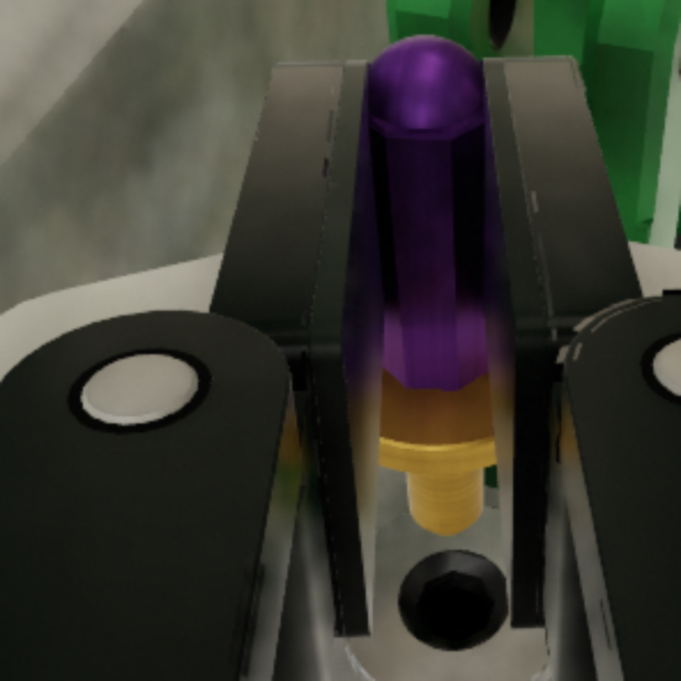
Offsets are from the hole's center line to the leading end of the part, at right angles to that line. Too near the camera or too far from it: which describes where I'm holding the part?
Too far from it.
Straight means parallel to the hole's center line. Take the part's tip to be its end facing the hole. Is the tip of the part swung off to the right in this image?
No.
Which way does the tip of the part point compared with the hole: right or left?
Left
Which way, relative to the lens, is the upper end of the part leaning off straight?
Away from the lens
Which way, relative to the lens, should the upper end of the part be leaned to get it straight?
Toward the lens
